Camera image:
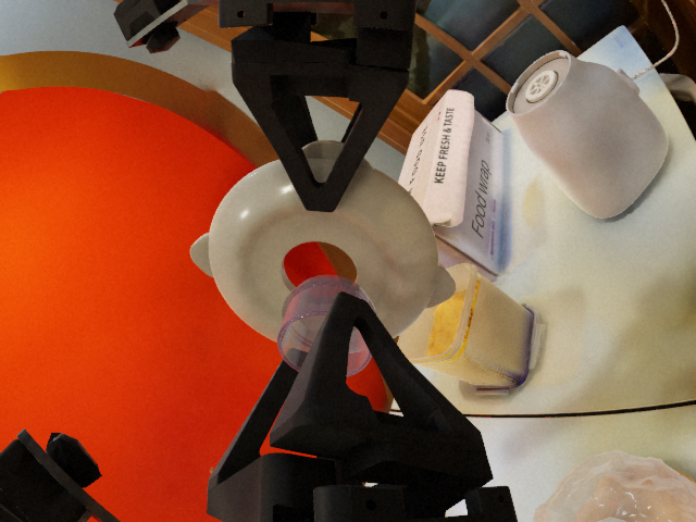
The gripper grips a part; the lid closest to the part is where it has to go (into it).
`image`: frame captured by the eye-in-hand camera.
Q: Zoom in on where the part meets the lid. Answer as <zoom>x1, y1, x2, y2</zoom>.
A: <zoom>180, 70, 490, 380</zoom>
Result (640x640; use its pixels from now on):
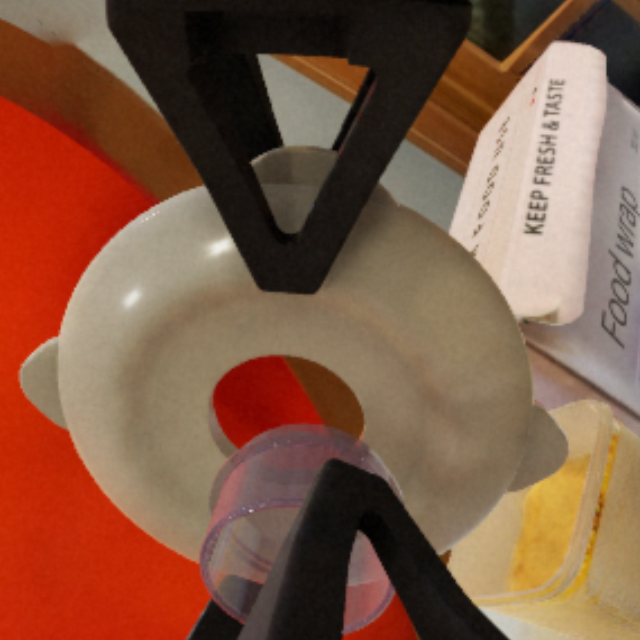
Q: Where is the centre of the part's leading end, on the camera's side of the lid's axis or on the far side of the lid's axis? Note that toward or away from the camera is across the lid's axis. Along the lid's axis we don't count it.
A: camera's side
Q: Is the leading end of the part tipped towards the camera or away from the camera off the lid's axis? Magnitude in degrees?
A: away, 1°
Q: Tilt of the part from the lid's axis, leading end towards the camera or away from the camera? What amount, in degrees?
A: away, 1°
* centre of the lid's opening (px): [282, 437]
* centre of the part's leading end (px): [309, 491]
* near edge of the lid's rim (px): [310, 288]
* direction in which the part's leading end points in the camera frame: [0.06, -0.53, 0.85]
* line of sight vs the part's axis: 40°
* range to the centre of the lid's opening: 20.2 cm
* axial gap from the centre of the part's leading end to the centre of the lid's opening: 25 mm
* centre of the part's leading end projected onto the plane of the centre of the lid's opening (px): [320, 432]
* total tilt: 1°
